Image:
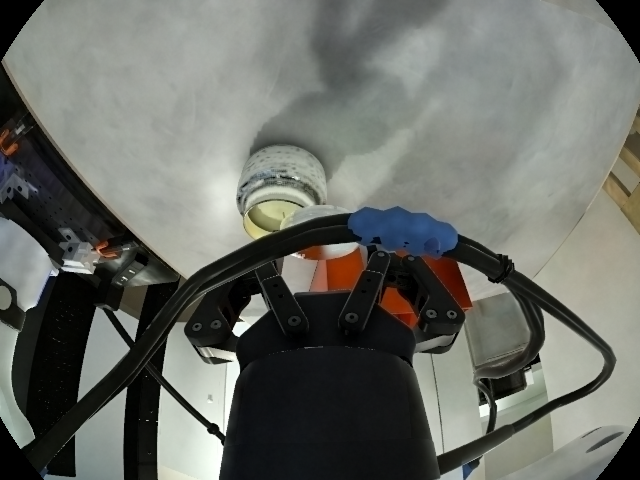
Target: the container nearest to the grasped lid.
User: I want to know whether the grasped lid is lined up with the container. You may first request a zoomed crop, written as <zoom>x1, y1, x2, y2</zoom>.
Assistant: <zoom>220, 80, 490, 350</zoom>
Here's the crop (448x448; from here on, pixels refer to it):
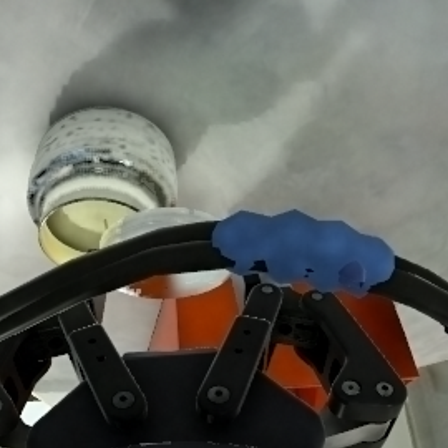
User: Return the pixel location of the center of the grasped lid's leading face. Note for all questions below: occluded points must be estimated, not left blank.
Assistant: [166, 247]
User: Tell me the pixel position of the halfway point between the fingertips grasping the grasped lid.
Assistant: [167, 260]
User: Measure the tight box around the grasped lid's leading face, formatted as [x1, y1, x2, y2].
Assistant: [99, 206, 233, 278]
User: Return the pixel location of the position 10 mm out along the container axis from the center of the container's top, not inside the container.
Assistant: [96, 259]
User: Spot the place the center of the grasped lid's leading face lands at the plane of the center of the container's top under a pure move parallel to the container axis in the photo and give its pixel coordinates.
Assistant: [166, 239]
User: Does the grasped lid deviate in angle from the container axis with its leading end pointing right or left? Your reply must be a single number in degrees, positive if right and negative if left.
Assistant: -1
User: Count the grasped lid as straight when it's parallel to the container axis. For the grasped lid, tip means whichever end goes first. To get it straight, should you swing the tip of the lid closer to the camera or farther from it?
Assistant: farther
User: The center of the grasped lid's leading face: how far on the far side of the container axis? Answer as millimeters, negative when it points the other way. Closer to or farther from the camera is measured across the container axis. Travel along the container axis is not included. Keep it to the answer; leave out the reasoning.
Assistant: -3.2
